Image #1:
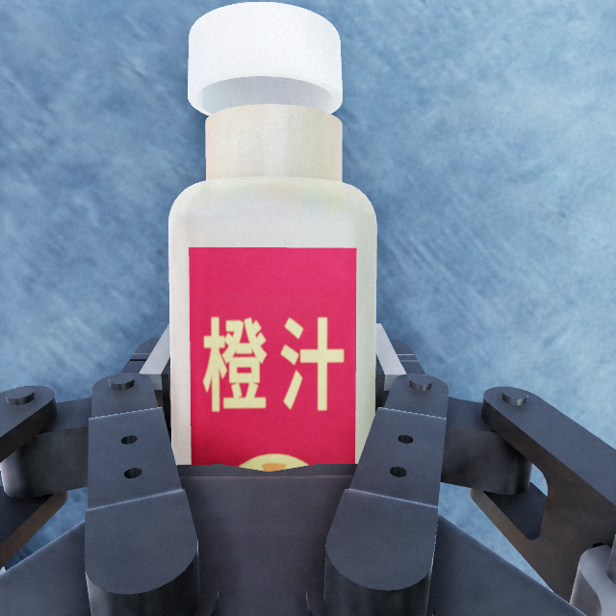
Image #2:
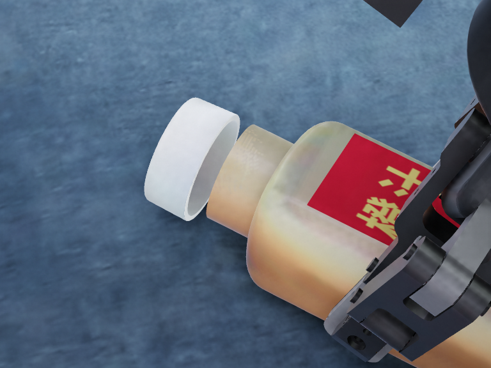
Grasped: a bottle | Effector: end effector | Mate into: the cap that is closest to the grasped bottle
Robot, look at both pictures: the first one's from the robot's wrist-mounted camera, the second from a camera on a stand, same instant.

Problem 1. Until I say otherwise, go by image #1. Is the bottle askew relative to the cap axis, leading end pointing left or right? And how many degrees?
0°
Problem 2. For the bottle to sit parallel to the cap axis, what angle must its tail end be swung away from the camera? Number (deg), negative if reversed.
-1
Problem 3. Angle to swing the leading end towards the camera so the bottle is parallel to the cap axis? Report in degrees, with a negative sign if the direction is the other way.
-1
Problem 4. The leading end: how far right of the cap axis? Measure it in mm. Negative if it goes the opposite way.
2
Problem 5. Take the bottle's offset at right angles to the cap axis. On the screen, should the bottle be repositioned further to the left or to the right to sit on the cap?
It should be repositioned further to the left.
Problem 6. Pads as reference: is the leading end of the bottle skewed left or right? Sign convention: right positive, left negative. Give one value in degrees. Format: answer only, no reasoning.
-1
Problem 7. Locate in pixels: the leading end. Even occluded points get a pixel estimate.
(274, 126)
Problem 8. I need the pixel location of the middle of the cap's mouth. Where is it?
(266, 102)
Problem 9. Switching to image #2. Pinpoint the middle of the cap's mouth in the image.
(212, 168)
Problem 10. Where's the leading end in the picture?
(231, 171)
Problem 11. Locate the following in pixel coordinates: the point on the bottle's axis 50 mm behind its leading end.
(364, 237)
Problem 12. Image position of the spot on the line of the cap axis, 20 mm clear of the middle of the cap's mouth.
(265, 193)
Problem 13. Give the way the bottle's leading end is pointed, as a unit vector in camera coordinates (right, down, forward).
[-0.88, -0.44, 0.19]
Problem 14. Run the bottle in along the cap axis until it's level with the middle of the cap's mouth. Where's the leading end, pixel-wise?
(215, 163)
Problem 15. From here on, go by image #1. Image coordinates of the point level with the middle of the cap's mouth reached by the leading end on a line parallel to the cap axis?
(274, 102)
